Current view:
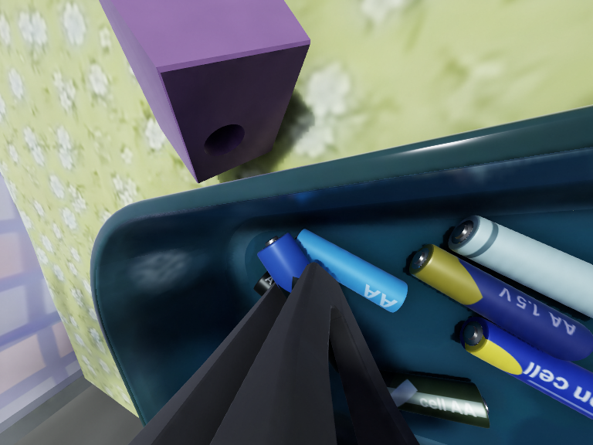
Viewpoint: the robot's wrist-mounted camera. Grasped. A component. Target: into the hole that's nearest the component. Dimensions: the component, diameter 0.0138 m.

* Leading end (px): (270, 239)
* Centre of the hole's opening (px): (225, 141)
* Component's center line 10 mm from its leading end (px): (286, 262)
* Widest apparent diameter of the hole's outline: 45 px
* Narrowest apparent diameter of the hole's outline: 25 px
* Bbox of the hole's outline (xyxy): [203, 124, 244, 155]
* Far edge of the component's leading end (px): (271, 239)
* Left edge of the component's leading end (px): (255, 249)
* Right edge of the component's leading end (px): (285, 229)
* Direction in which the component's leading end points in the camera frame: [-0.56, -0.83, 0.01]

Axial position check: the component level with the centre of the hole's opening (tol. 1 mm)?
No
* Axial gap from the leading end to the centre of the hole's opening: 35.8 mm
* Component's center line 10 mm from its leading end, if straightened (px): (286, 262)

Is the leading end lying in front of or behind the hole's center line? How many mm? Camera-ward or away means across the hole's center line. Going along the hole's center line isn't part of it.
4.8 mm behind

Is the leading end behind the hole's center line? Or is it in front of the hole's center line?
Behind
